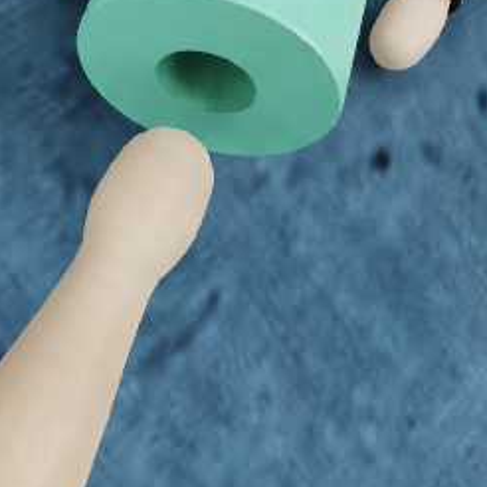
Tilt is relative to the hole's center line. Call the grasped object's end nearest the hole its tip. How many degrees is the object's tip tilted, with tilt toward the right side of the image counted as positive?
8°
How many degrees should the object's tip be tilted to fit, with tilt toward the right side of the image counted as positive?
-8°
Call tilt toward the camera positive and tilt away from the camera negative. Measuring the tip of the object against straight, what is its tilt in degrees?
-8°
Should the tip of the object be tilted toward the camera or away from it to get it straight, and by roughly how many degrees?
Toward the camera, 8°
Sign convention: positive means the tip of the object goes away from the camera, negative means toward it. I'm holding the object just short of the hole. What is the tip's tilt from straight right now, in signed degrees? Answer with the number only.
8
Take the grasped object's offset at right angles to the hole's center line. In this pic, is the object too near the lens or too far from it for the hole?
Too near
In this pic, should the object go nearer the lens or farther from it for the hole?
Farther
